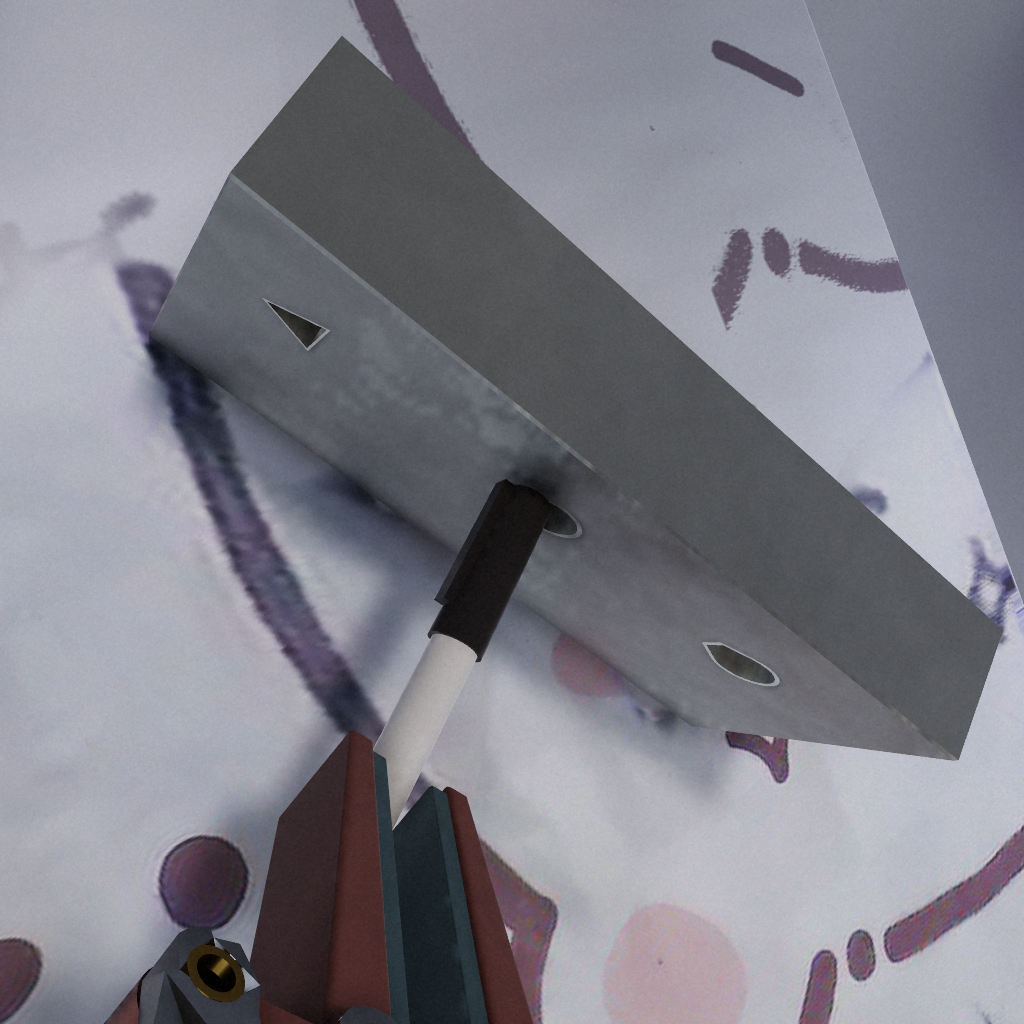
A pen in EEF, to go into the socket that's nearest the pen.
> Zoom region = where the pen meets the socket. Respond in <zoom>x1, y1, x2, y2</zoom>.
<zoom>290, 360, 630, 700</zoom>
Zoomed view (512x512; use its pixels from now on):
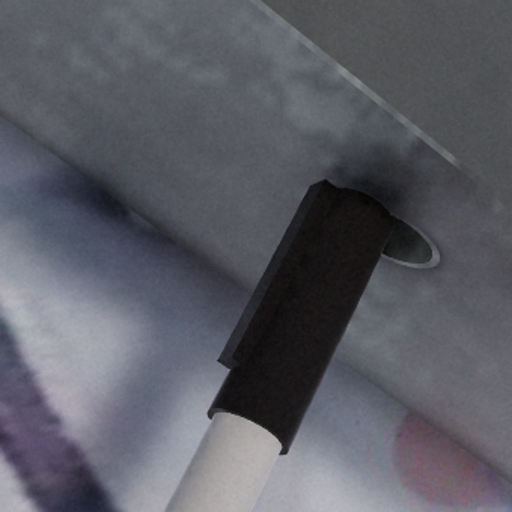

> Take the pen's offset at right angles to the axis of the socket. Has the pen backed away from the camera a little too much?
No

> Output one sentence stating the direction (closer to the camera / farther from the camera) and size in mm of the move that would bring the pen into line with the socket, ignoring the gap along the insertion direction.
Move it 9.5 mm farther from the camera.

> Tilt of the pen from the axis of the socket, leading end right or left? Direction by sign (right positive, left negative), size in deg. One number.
-2.6

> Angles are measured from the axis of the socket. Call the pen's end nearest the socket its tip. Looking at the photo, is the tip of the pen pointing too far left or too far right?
It's pointing too far left.

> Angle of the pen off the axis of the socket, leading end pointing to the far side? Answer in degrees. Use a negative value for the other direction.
4.9

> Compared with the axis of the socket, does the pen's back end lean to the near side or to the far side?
Near side

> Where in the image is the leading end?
[356, 202]

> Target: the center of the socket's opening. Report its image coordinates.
[378, 229]

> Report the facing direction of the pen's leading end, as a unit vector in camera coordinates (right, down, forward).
[0.41, -0.81, 0.43]

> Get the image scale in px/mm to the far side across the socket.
2.6

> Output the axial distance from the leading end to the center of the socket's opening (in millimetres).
2.0

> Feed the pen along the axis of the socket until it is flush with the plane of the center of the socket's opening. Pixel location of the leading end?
[363, 190]

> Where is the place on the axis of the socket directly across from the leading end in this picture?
[371, 240]
